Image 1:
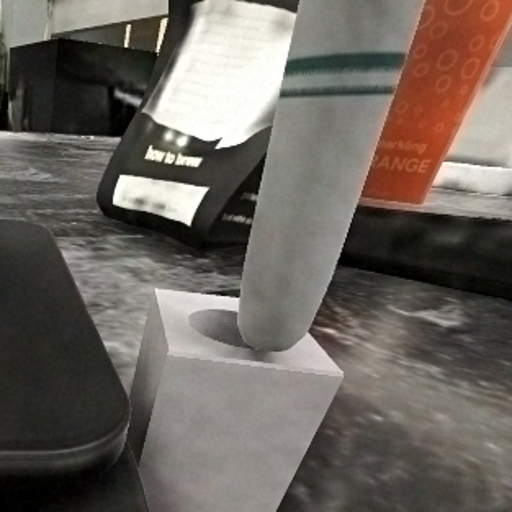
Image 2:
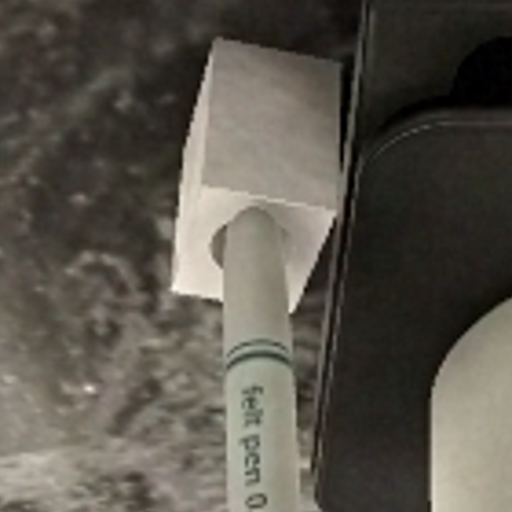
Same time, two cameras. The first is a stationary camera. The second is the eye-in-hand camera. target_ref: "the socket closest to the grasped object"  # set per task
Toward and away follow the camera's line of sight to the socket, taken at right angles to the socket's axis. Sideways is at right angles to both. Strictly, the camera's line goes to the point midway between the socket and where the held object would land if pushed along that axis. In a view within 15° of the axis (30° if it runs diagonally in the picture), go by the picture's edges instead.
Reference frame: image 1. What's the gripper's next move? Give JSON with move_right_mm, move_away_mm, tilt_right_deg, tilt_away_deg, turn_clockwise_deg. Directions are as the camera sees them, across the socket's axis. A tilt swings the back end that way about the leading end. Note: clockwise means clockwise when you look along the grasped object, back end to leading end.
{"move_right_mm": -4.8, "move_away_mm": 6.9, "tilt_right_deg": 5, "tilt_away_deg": 1, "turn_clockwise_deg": 0}

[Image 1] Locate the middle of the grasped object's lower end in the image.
[266, 345]

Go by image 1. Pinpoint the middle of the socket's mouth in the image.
[236, 327]

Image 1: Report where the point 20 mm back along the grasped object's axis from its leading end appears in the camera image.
[307, 193]

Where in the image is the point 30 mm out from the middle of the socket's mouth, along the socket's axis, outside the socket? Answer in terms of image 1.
[310, 104]

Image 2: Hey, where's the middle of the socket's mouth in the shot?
[251, 248]

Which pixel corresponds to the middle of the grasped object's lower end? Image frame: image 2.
[252, 217]

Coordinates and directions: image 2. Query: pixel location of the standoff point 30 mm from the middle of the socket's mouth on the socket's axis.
[242, 386]

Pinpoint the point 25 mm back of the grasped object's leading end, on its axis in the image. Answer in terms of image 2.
[257, 336]

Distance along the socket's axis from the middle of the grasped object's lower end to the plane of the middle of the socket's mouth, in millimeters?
1 mm

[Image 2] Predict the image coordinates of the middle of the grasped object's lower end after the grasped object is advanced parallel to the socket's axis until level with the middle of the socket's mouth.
[252, 213]

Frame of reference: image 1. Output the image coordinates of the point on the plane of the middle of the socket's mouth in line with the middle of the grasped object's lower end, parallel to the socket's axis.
[263, 352]
